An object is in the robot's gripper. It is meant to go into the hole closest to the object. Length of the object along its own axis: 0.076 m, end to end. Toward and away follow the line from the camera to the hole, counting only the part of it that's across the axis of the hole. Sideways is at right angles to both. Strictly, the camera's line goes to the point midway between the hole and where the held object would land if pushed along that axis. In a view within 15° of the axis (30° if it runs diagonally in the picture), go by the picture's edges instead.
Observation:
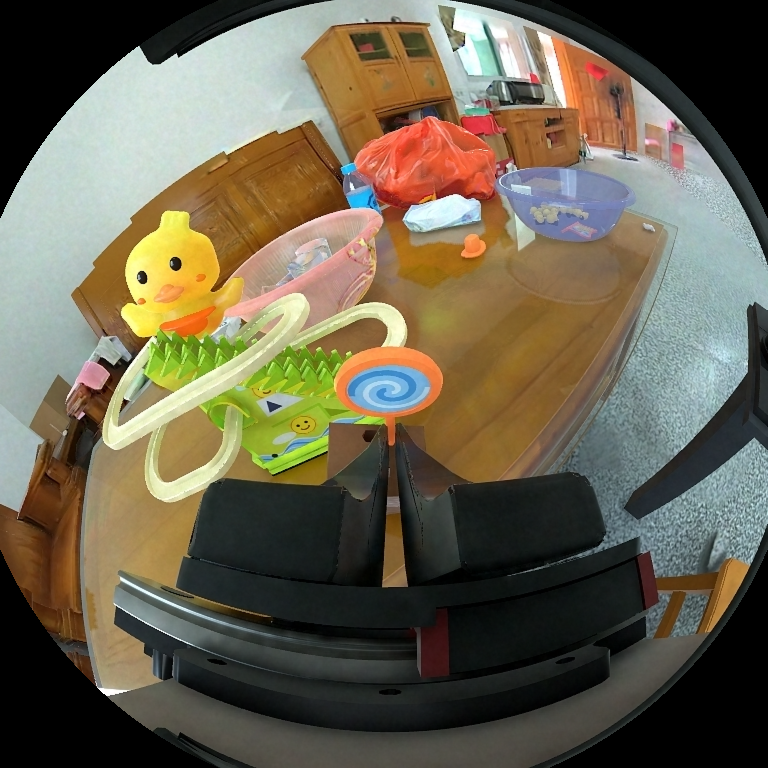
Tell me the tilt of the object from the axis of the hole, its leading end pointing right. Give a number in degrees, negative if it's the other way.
+12
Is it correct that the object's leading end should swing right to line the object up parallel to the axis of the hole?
No
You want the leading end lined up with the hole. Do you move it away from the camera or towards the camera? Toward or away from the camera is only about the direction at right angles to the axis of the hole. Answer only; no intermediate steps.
Away
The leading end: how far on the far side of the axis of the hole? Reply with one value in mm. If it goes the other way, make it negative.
-2.4
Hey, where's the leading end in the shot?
(390, 442)
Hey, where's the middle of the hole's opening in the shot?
(383, 436)
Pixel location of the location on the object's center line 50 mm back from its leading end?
(388, 392)
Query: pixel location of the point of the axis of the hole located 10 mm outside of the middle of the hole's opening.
(386, 430)
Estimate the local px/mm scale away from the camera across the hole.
1.6
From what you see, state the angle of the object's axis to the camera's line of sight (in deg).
24 deg
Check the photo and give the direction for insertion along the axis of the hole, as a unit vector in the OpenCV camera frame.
[-0.17, 0.51, 0.84]
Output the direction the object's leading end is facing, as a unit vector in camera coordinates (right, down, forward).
[0.04, 0.58, 0.81]
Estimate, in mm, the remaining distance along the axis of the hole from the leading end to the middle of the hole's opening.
2.7 mm
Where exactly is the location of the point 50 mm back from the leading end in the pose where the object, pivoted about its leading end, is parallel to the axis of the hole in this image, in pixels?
(414, 400)
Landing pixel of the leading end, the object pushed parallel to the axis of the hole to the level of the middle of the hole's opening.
(389, 444)
